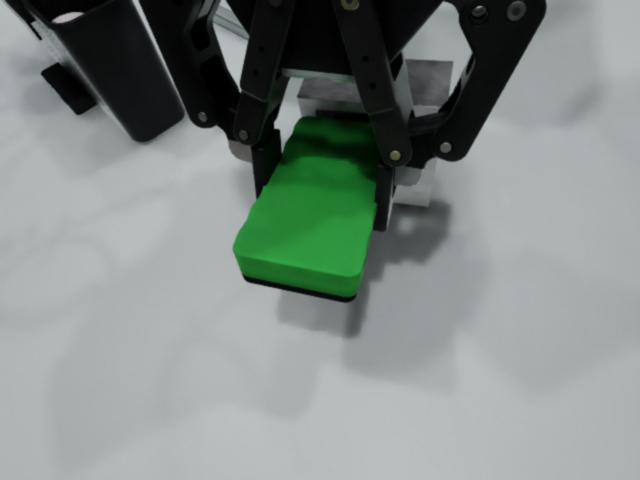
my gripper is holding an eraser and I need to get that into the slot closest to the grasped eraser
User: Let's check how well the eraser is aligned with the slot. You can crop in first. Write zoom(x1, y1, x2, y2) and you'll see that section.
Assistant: zoom(230, 30, 600, 400)
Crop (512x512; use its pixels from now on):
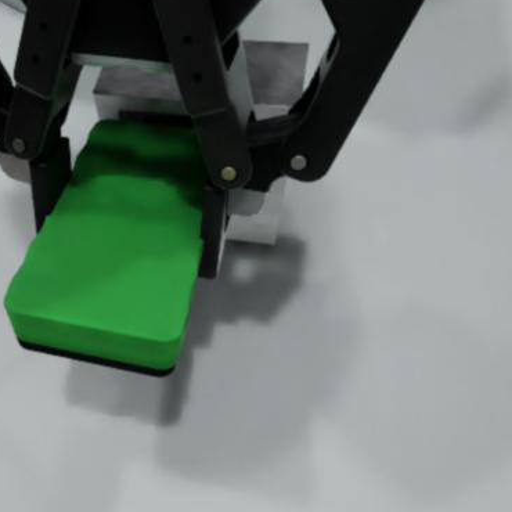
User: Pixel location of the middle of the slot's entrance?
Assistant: (195, 138)
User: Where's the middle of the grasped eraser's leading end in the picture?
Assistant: (162, 144)
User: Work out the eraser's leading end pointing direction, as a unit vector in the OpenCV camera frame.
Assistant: [0.27, -0.75, 0.60]
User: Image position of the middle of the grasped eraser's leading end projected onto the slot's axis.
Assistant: (192, 153)
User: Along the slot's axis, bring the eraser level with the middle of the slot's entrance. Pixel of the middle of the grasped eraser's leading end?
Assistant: (166, 129)
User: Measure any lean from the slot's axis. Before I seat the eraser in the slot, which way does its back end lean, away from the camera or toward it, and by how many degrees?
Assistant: Toward the camera, by 10.7 degrees.
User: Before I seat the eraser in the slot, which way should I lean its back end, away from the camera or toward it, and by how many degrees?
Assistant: Away from the camera, by 10.7 degrees.
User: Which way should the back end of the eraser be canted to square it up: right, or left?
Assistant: It should be canted right.
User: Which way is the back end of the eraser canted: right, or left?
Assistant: It's canted left.
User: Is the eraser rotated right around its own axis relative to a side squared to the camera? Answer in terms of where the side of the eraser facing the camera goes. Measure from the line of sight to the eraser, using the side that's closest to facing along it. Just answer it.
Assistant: No
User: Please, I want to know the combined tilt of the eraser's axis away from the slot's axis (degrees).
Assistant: 11.1°
